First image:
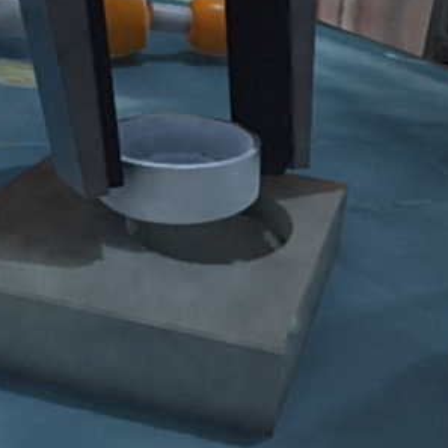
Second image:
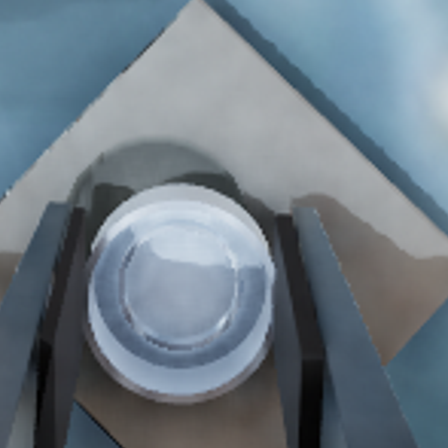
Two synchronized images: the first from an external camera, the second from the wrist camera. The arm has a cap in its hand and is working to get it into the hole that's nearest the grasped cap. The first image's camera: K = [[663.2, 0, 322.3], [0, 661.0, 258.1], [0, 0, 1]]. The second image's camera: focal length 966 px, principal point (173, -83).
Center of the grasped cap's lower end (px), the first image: (179, 191)
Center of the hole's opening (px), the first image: (211, 220)
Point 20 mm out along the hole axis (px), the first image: (214, 133)
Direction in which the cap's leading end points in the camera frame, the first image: [-0.09, 0.88, 0.47]
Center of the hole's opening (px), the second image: (155, 233)
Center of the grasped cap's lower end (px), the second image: (180, 277)
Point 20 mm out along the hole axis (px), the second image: (152, 261)
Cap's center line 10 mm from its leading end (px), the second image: (179, 297)
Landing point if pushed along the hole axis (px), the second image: (180, 270)
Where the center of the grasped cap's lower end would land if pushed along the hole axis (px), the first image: (179, 209)
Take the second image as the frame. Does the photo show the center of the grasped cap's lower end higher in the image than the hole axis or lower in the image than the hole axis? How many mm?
6.7 mm lower
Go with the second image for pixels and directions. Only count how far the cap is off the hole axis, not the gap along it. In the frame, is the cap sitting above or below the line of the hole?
Below
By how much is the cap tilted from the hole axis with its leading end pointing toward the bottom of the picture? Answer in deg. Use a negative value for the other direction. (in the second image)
-4
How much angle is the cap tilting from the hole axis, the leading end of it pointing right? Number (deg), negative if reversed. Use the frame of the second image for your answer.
0
